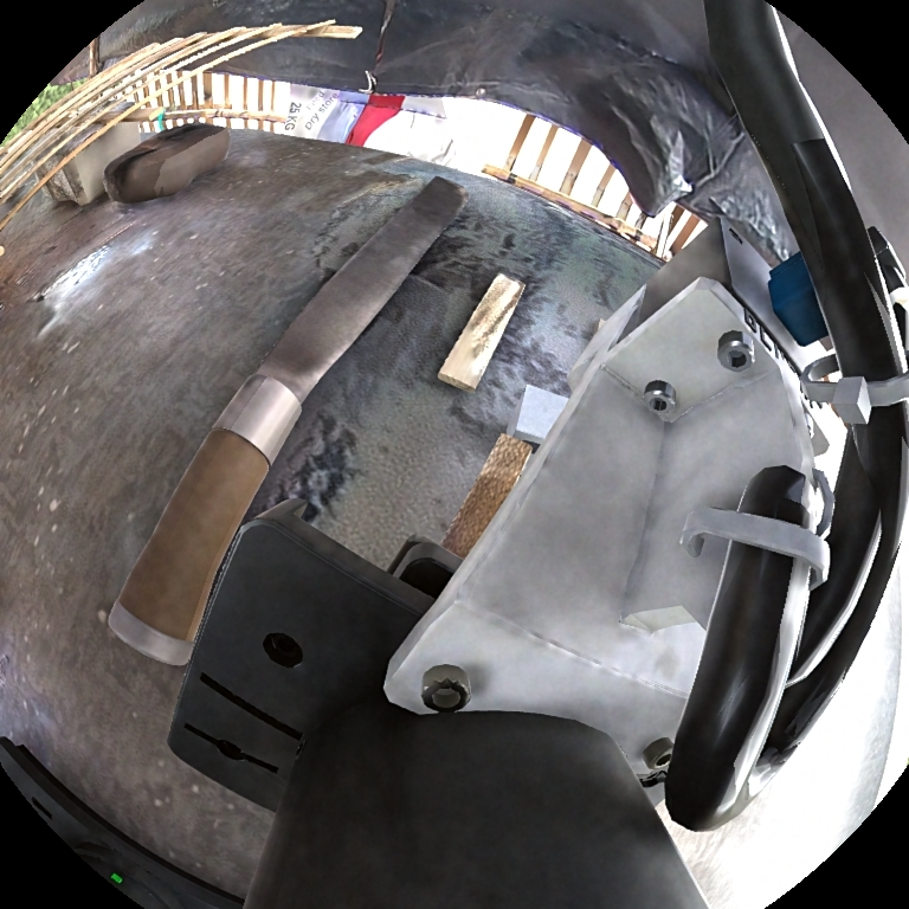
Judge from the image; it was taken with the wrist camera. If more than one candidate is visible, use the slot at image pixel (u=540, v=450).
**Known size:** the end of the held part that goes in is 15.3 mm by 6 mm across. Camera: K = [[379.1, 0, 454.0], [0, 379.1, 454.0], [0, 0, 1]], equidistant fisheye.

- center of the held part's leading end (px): [516, 441]
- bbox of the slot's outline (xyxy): [520, 441, 560, 459]
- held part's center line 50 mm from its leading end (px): [464, 542]
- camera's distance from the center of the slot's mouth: 18.0 cm
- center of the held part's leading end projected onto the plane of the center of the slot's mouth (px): [518, 433]
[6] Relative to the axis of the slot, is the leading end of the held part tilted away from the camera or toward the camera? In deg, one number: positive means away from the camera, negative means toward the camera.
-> -6.4
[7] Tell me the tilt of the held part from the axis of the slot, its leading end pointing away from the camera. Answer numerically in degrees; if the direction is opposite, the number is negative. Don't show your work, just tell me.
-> -6.4
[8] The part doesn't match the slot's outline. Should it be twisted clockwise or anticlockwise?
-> clockwise
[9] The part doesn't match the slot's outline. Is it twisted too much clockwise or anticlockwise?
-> anticlockwise
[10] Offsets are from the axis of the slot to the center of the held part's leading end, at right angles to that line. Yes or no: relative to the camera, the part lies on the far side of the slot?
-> No
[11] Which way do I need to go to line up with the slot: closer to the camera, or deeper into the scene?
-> Deeper into the scene.
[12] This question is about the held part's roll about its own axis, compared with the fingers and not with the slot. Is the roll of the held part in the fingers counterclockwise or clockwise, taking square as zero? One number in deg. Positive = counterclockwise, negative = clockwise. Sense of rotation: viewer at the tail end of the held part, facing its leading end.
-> 21.9
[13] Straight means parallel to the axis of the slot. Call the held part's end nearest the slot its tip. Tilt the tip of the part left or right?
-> Left
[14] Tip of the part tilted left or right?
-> Right
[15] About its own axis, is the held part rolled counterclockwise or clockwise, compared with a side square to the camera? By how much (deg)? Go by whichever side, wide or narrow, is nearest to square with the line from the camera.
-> counterclockwise, 8.3 degrees
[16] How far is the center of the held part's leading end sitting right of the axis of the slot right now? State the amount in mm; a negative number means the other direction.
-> -12
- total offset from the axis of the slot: 15 mm
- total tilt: 14.0 degrees
